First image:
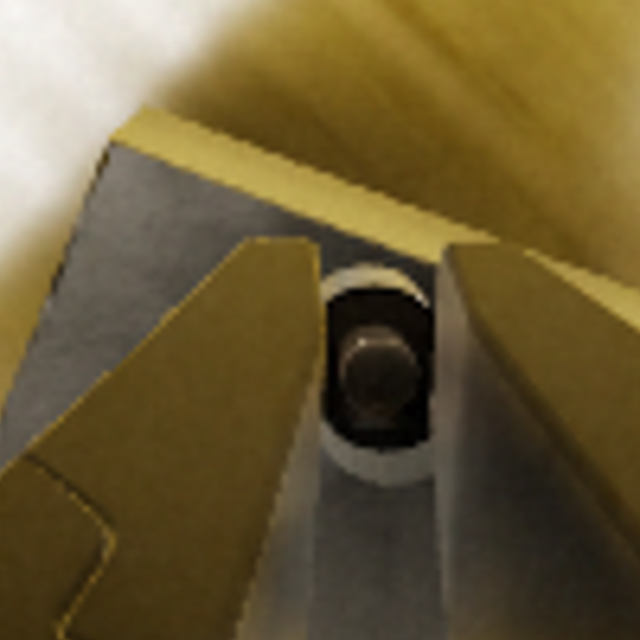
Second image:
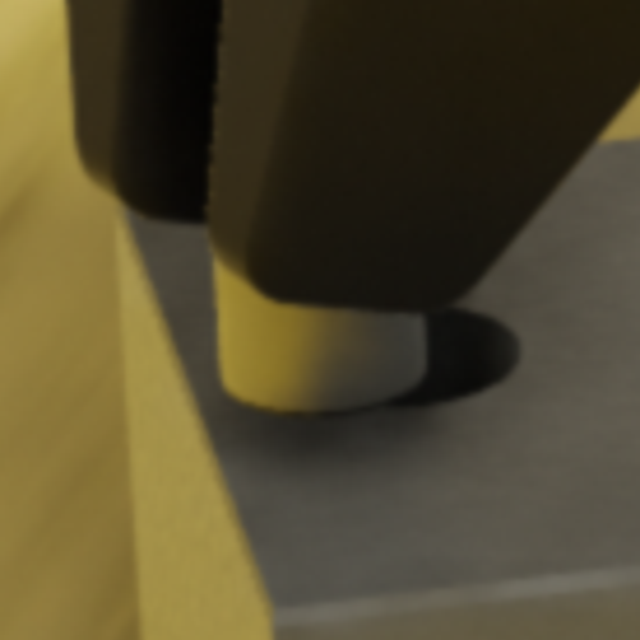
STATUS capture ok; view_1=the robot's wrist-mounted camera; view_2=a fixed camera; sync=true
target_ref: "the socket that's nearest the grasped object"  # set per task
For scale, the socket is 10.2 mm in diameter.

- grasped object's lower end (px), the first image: (364, 333)
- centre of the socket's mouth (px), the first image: (395, 406)
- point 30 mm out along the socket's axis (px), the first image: (432, 543)
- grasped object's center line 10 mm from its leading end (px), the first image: (376, 367)
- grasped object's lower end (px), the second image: (324, 378)
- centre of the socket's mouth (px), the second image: (401, 355)
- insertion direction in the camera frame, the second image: [0.06, 0.94, 0.35]
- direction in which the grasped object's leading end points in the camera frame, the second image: [0.05, 0.95, 0.32]
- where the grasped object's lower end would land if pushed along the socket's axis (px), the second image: (325, 402)
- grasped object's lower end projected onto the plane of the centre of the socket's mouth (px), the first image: (364, 330)

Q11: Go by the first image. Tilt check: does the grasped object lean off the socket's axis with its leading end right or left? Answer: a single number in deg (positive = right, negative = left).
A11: -1

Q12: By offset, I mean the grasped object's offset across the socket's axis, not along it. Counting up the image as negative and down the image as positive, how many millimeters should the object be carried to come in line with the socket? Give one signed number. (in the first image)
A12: +4.9 mm

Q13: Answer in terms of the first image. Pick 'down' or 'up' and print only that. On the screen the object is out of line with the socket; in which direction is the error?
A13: up

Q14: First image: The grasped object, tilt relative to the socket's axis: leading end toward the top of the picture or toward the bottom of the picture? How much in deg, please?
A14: up, 1°

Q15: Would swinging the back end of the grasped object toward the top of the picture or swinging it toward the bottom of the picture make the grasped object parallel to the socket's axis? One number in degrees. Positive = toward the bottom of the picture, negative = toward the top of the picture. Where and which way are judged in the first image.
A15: -1
